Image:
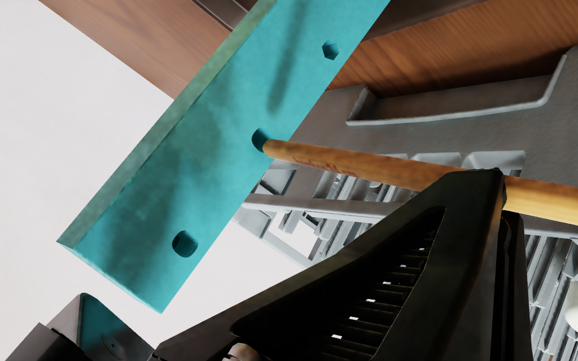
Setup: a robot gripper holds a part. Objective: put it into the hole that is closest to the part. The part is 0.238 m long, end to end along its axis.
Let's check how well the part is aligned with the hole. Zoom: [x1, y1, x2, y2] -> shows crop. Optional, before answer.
[230, 100, 330, 200]
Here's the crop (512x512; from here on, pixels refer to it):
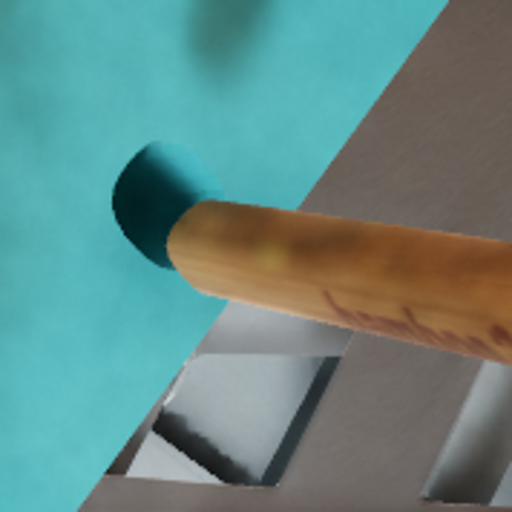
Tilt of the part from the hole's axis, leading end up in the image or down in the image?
Up
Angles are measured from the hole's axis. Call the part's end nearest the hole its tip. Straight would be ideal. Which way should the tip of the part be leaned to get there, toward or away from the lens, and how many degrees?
Toward the lens, 7°
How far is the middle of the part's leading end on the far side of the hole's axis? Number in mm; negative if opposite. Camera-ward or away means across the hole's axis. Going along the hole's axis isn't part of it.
-3.2
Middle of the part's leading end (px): [205, 246]
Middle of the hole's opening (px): [169, 204]
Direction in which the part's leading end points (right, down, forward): [-0.42, -0.12, 0.90]
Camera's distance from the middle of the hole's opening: 25.3 cm
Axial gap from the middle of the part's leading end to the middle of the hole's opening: 10.7 mm
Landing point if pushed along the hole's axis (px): [140, 252]
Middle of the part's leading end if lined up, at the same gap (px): [235, 197]
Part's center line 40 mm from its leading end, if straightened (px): [498, 220]
